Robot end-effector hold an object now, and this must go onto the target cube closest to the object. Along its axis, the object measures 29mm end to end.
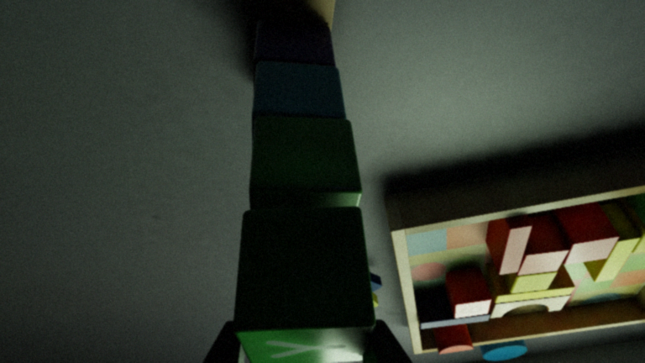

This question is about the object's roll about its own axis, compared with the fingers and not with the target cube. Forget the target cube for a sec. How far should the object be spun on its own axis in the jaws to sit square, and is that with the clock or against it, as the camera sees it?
5 degrees with the clock

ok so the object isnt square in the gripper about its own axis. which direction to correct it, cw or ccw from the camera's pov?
cw

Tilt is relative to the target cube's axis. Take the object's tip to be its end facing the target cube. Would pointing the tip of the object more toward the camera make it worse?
Yes

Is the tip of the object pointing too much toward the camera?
Yes

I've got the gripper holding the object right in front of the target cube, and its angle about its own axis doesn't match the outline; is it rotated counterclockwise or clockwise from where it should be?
It's rotated 5° counterclockwise from where it should be.

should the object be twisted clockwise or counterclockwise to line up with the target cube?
clockwise

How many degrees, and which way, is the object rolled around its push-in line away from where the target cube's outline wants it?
5° counterclockwise.
